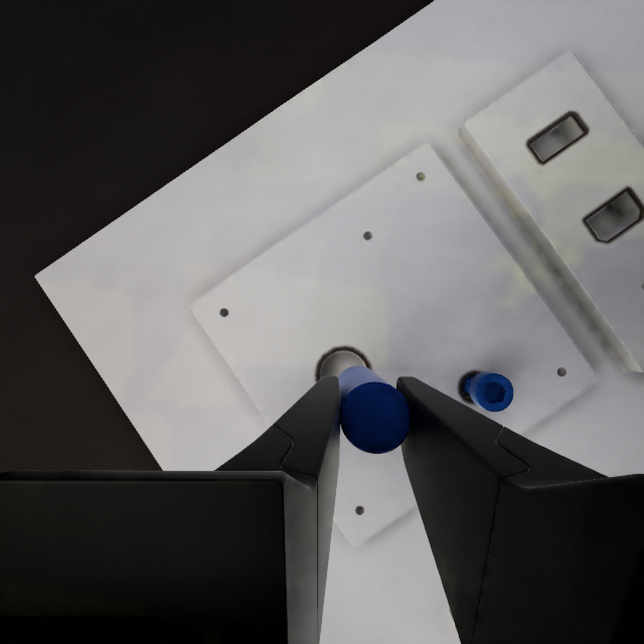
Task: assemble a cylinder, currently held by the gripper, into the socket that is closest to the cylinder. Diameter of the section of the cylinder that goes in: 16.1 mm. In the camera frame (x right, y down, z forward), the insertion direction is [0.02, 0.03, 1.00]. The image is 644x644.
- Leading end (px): (358, 389)
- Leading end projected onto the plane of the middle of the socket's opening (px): (355, 383)
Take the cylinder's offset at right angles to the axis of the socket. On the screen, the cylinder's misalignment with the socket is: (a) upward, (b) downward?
(b) downward
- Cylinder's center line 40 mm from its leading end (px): (371, 410)
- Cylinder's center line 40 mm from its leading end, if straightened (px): (369, 412)
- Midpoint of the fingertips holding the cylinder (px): (360, 395)
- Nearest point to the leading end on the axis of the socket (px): (345, 379)
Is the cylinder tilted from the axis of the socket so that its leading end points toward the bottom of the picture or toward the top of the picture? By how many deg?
0°
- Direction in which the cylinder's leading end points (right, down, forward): [0.01, 0.04, 1.00]
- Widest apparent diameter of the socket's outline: 48 px
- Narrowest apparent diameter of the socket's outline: 48 px
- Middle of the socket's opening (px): (343, 374)
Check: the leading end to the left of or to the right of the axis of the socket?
Right
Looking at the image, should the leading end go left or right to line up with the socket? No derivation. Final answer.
Left
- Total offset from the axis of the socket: 6 mm
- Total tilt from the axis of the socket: 1°
